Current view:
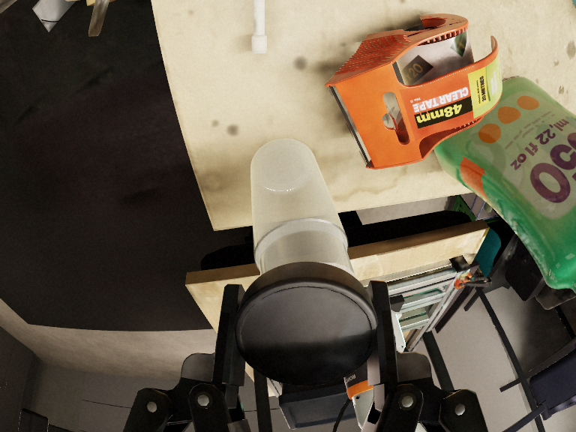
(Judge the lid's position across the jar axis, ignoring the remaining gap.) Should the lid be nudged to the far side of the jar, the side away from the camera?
Yes
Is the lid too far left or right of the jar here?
left
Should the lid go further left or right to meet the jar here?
right
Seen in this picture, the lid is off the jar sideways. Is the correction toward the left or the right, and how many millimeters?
Toward the right, 3.8 mm
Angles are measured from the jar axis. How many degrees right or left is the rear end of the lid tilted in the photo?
6° left.
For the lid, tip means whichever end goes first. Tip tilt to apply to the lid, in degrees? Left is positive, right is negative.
+6°
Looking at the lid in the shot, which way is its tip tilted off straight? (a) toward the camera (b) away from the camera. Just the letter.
b
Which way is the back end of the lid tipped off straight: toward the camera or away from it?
The back end is tipped toward the camera.
